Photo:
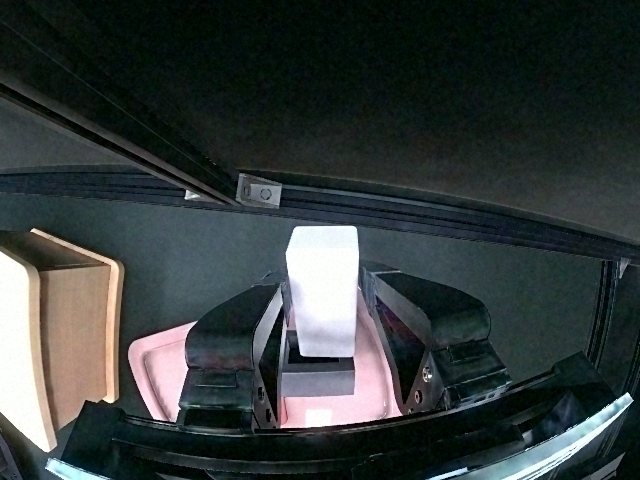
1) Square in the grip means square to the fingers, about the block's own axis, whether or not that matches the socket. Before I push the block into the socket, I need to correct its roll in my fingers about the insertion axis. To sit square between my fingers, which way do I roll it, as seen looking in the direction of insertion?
Counterclockwise
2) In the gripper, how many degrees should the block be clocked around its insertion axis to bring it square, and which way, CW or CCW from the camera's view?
8° CCW
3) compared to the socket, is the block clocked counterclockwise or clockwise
clockwise
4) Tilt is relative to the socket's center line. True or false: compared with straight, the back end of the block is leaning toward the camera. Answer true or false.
true
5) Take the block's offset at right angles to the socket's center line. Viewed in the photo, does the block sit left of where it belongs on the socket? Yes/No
No
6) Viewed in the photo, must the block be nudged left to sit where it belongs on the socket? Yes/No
Yes
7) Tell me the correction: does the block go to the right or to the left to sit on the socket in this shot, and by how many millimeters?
To the left, 9.8 millimeters
